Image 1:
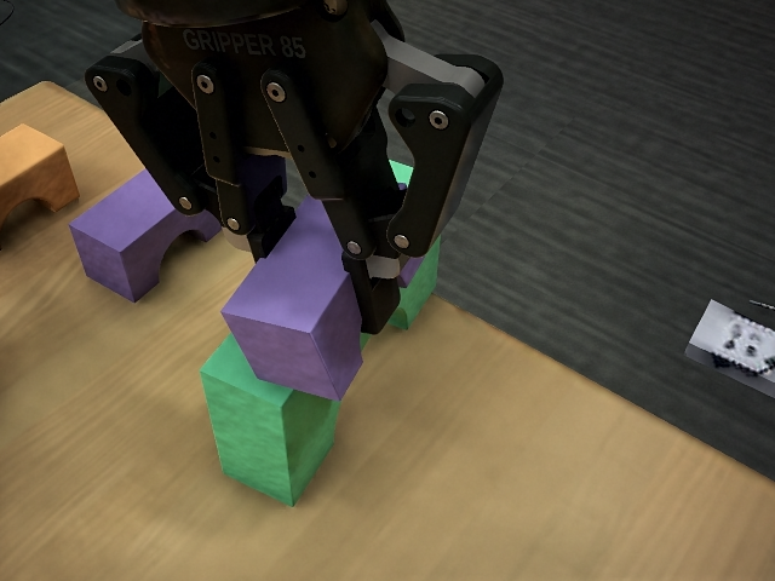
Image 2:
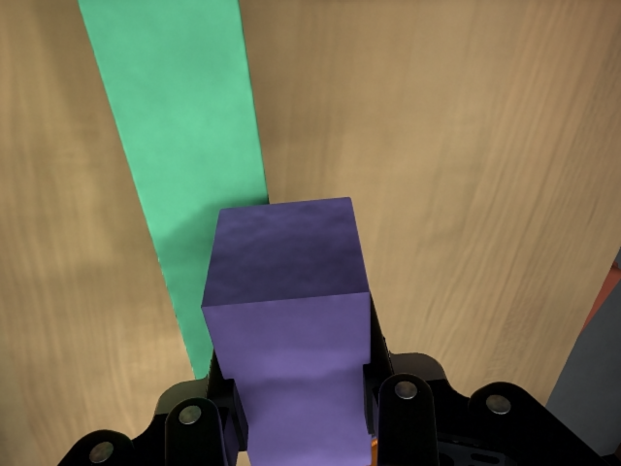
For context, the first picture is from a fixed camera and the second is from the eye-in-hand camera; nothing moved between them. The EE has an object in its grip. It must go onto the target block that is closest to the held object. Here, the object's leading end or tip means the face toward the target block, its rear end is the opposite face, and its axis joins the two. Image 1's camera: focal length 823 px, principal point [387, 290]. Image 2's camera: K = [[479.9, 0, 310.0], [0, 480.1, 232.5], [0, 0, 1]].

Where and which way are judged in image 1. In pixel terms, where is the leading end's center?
[344, 314]
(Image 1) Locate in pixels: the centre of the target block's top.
[336, 263]
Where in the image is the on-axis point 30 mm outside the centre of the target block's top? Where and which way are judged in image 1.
[335, 209]
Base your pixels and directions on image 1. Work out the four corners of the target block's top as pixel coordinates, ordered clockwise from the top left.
[377, 155], [447, 178], [281, 408], [196, 370]
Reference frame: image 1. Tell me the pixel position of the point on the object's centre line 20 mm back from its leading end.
[330, 278]
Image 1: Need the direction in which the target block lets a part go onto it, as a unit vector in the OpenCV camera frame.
[-0.02, 0.69, 0.73]
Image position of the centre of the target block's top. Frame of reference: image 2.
[209, 210]
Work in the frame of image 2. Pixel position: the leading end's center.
[298, 298]
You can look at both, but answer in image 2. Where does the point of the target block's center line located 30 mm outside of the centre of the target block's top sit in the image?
[219, 266]
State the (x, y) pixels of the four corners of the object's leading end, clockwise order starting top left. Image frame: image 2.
[218, 208], [351, 196], [357, 364], [258, 373]
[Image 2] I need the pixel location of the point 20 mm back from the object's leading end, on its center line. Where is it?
[299, 347]
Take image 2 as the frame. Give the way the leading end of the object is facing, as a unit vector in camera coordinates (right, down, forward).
[-0.04, -0.61, 0.80]
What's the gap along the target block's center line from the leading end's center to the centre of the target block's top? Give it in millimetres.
10 mm
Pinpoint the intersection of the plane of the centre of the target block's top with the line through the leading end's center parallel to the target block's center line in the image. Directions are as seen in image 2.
[290, 279]
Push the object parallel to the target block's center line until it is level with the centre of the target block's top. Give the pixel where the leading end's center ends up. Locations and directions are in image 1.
[345, 332]
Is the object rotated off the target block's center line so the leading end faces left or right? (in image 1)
right
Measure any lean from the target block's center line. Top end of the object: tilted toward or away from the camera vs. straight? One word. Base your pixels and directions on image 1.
away
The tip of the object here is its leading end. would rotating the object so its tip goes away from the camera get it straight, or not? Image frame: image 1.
yes
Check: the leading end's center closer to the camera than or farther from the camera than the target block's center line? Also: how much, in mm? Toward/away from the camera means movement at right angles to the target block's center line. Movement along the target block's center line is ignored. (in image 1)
39 mm closer
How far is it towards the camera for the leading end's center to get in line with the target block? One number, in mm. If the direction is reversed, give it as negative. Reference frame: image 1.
-39
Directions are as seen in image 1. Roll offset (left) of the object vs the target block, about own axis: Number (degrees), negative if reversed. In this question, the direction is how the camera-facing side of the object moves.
-1
